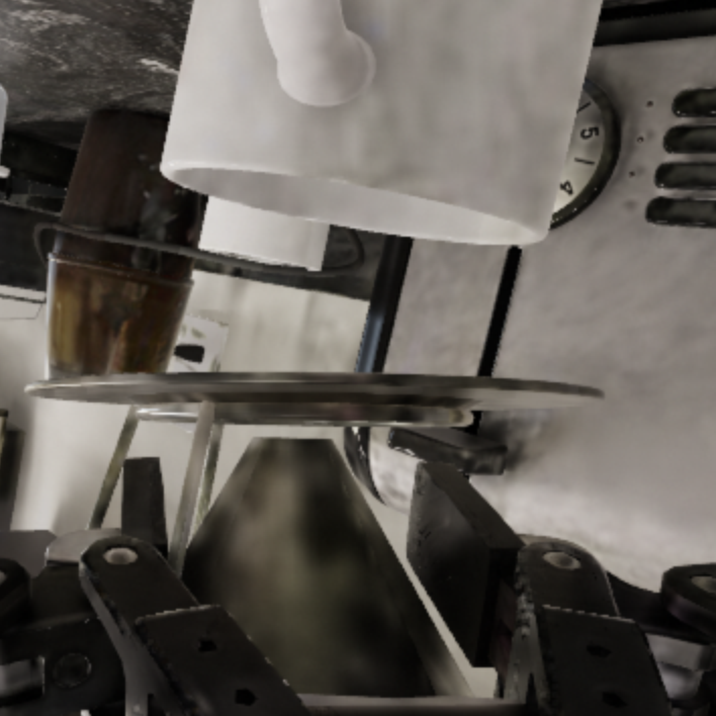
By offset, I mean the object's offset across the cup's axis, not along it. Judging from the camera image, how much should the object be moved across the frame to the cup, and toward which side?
1.2 mm toward the right

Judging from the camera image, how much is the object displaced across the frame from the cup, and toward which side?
1.2 mm toward the left

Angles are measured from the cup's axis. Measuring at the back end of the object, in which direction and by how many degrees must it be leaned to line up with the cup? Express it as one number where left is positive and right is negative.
+12°

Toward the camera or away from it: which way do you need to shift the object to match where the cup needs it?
Away

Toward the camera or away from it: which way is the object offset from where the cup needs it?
Toward

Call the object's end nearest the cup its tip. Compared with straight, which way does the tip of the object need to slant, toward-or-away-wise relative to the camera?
Toward the camera

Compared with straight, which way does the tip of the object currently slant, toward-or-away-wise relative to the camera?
Away from the camera

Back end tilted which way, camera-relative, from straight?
Toward the camera.
